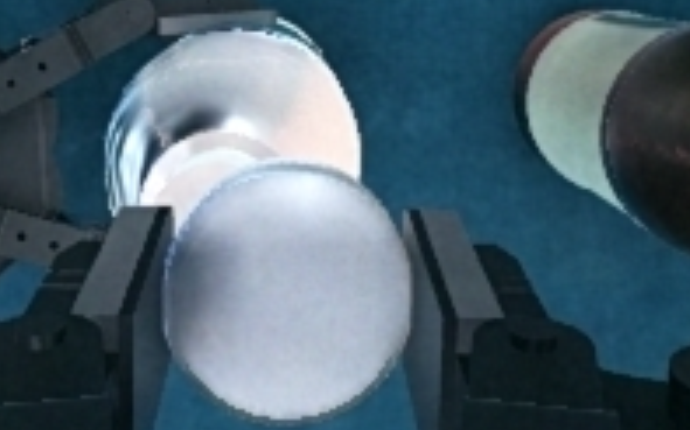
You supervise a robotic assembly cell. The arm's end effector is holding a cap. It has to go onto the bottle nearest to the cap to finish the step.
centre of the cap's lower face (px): [287, 267]
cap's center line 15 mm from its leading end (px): [287, 298]
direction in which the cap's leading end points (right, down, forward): [-0.03, -0.01, 1.00]
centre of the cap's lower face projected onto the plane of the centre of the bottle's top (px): [285, 206]
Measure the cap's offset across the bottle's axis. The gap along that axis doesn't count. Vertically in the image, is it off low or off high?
High
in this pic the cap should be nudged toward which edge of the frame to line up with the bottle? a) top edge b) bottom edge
b
